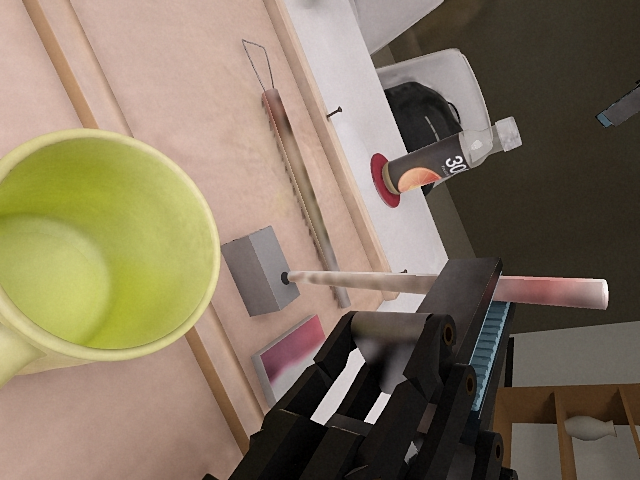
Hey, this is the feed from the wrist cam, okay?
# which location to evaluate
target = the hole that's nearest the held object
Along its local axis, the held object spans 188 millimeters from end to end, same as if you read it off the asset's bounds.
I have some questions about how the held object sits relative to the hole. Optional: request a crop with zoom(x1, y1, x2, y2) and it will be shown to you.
zoom(260, 210, 360, 310)
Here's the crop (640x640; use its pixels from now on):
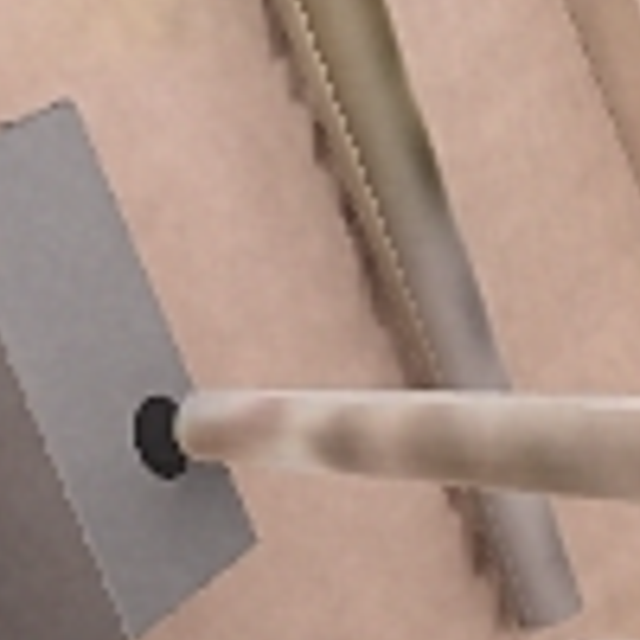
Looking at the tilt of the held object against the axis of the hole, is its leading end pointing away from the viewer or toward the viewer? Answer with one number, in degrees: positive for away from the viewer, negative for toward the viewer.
15
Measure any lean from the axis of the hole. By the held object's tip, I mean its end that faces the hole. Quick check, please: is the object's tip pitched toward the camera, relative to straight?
No
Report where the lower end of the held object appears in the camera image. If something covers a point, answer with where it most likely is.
(204, 425)
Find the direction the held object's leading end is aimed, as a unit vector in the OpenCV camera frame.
[-0.66, 0.04, 0.75]
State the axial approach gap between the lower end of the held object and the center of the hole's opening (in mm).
6.9
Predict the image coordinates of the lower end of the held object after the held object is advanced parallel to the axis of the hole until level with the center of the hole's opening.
(160, 437)
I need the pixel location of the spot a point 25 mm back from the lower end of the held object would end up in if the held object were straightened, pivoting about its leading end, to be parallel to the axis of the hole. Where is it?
(374, 380)
